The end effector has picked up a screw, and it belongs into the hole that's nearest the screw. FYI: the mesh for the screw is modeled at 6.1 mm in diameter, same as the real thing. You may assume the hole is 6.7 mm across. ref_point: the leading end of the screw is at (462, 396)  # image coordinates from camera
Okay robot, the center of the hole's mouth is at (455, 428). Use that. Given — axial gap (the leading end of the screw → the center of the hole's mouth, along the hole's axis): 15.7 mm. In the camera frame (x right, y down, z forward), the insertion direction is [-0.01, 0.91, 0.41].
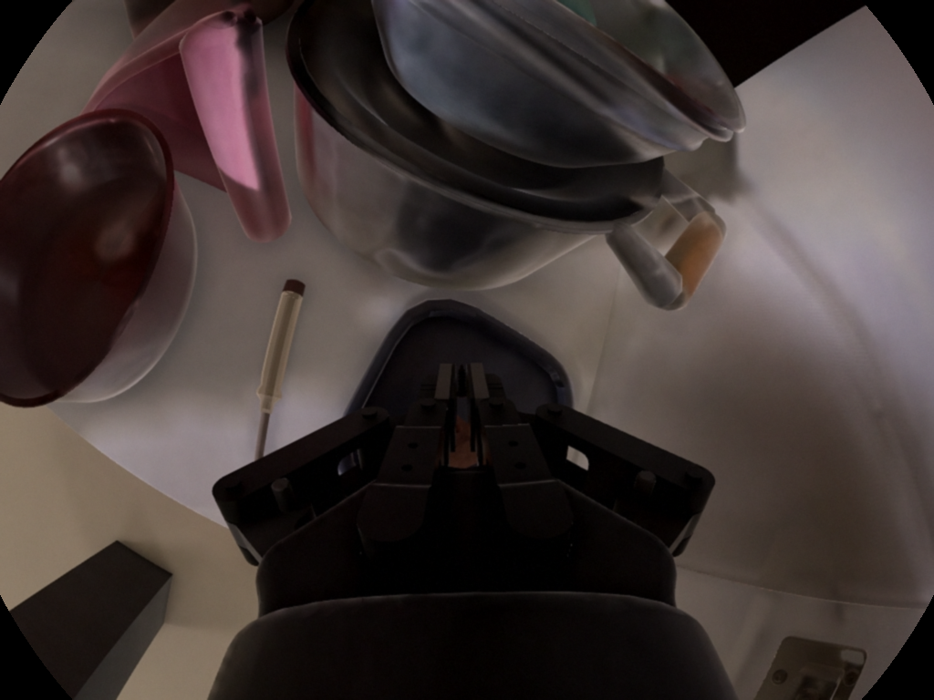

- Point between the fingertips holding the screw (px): (461, 390)
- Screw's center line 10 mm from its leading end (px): (461, 374)
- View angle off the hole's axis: 54°
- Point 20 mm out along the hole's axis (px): (454, 391)
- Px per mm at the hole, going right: 2.2
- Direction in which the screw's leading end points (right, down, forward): [0.01, 0.99, 0.15]
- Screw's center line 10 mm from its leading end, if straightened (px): (462, 376)
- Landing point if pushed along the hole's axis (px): (462, 425)

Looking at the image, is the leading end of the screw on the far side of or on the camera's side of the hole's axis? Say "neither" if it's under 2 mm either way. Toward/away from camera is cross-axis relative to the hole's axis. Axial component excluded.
Far side

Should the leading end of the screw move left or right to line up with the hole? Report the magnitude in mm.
3.2 mm left

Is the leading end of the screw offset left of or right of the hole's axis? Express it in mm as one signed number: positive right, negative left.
3.2

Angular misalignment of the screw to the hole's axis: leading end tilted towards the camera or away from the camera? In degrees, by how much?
15° towards

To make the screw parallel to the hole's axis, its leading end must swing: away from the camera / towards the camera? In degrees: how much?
15° away
